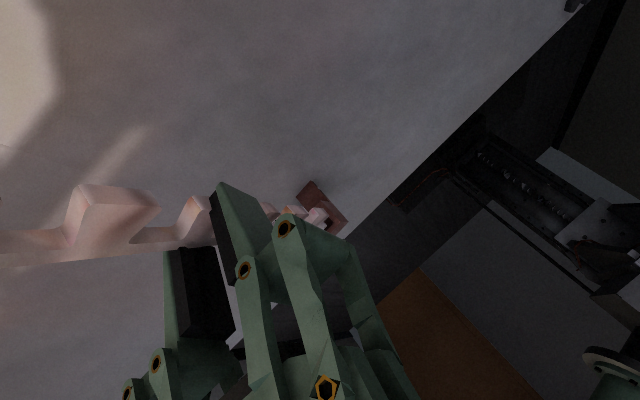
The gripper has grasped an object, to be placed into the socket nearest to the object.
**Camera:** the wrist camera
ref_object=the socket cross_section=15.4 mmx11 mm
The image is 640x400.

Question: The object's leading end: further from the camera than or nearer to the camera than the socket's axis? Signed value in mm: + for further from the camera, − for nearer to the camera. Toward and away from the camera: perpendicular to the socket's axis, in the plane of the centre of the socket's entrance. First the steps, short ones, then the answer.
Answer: Leading end at (320, 226), socket at (325, 224)
Gap along the axis ≈ 5.2 mm
Pushed straight in, it lands at (322, 226)
Its miss has a component of 2.9 px further from the camera
Scale that way ≈ 0.94 px/mm
Offset = 2.9 / 0.94 = 3.1 mm
Answer: 3.1
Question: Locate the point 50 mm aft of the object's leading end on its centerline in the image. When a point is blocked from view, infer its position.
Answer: (299, 227)
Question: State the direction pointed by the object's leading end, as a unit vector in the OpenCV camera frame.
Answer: [0.36, 0.06, 0.93]
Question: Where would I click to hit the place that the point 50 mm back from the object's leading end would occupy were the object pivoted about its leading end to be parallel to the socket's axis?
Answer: (299, 227)
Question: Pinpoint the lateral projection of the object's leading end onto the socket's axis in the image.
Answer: (323, 224)
